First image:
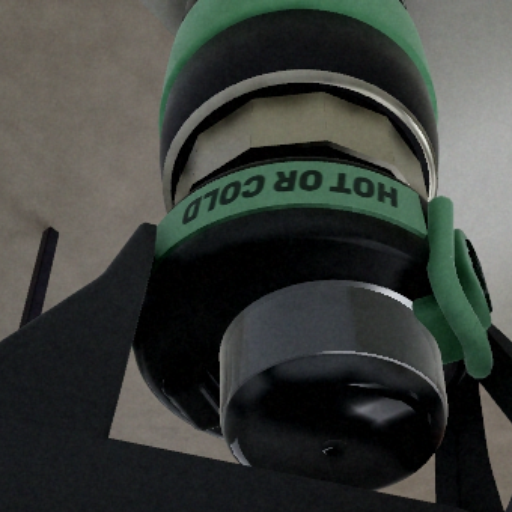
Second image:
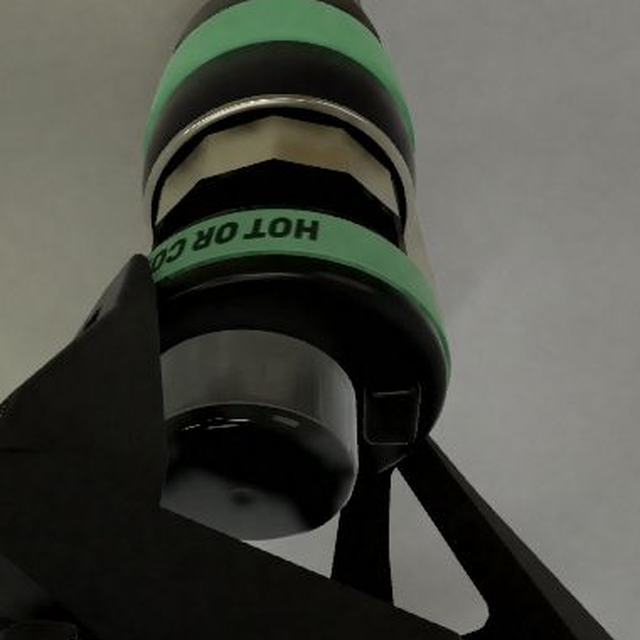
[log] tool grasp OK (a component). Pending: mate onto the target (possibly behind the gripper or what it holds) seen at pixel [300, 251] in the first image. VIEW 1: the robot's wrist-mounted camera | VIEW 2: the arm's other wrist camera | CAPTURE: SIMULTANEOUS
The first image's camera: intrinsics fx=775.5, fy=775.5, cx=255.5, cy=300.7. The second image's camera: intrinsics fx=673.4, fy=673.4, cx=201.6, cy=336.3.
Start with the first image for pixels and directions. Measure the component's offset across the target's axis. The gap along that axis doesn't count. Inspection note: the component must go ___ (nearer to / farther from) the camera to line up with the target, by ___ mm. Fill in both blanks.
Farther from, 3.8 mm
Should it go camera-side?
No.
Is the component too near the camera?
Yes
